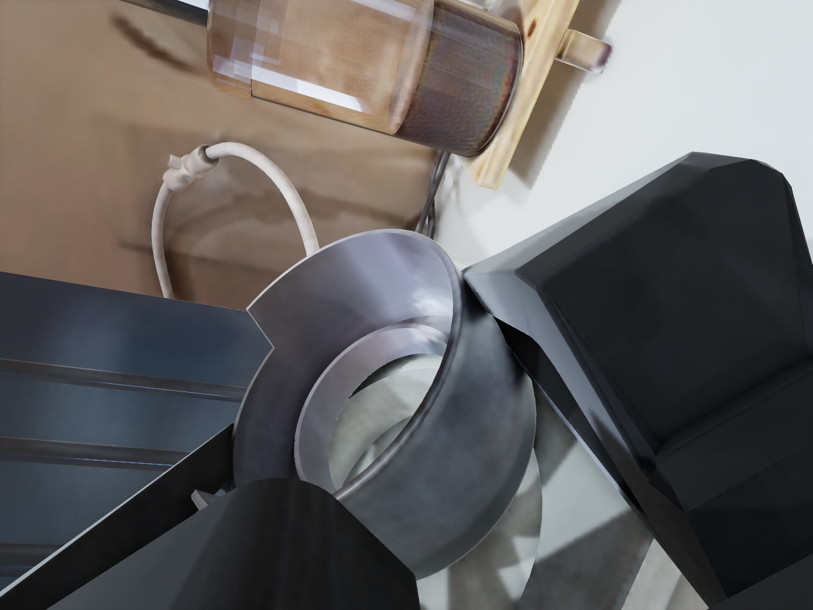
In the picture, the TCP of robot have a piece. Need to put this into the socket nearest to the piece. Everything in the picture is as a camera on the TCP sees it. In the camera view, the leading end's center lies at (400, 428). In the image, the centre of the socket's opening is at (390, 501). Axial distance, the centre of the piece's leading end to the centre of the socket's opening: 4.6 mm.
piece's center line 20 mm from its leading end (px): (355, 390)
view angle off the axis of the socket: 37°
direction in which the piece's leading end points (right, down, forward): [0.50, 0.59, 0.63]
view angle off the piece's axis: 41°
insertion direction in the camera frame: [0.50, 0.59, 0.64]
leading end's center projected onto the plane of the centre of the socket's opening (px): (409, 436)
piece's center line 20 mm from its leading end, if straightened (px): (356, 391)

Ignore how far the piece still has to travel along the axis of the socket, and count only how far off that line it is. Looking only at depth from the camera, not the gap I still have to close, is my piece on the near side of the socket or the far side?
It's on the far side.

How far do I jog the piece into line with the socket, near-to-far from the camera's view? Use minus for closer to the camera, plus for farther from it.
-6.6 mm

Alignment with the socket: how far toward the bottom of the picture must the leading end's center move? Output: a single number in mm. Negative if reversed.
+15.3

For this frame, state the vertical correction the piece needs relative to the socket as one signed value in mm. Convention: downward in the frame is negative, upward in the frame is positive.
-15.3 mm
